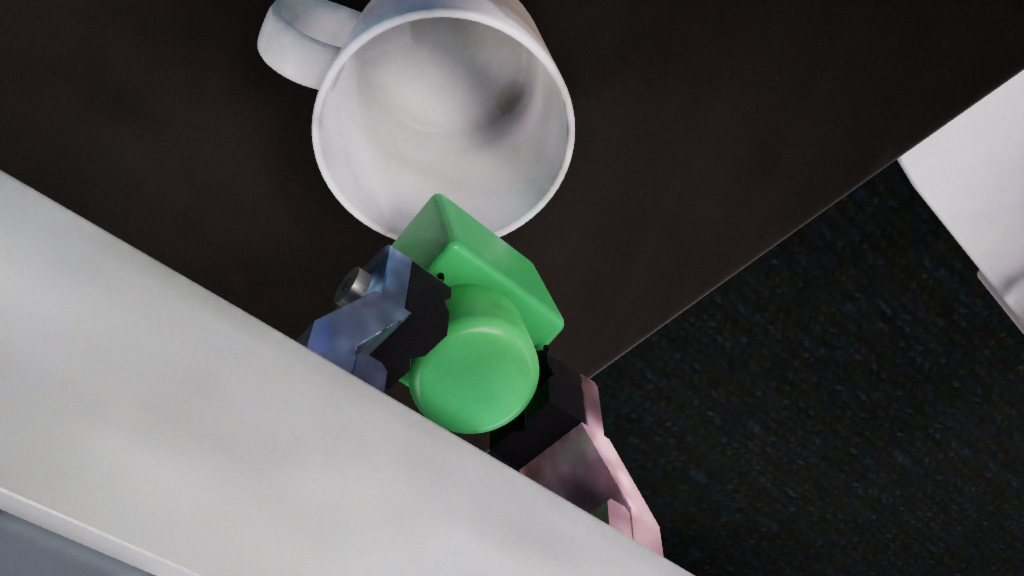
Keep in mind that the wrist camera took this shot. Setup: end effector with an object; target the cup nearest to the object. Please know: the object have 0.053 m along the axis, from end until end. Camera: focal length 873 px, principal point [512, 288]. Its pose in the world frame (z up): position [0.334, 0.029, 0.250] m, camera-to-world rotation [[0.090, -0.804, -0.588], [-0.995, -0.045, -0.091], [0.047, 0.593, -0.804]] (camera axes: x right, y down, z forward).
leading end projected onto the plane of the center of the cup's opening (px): [447, 234]
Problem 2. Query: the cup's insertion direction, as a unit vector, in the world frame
[0.00, 0.00, -1.00]
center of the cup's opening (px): [444, 138]
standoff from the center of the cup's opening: 18.6 mm
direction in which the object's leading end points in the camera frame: [-0.18, -0.39, 0.91]
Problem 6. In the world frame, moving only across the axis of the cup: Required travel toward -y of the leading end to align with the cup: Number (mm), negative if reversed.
-2.0
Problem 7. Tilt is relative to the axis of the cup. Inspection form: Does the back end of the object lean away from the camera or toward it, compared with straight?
The back end leans 14° toward the camera.
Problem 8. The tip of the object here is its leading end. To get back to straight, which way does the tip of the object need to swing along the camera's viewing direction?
Toward the camera
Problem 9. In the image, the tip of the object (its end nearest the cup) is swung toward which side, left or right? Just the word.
left
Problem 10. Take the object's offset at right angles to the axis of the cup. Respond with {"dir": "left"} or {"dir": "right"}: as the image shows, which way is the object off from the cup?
{"dir": "right"}
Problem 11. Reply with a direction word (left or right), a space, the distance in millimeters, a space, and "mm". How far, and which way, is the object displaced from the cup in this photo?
right 1.4 mm
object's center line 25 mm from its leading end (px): [458, 319]
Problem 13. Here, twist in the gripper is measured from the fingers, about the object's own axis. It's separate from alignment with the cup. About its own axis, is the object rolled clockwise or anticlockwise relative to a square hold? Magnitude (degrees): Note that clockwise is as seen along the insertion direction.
1° clockwise
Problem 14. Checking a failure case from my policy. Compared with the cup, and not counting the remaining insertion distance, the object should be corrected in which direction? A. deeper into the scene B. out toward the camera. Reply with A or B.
B
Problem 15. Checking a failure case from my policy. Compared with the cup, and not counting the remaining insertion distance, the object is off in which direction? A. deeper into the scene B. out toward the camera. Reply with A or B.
A
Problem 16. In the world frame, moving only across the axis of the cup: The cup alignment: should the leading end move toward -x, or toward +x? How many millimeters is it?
27.5 mm +x
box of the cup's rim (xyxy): [321, 17, 567, 241]
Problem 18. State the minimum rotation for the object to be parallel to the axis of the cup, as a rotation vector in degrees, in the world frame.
[-6, -14, 0]
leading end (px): [446, 276]
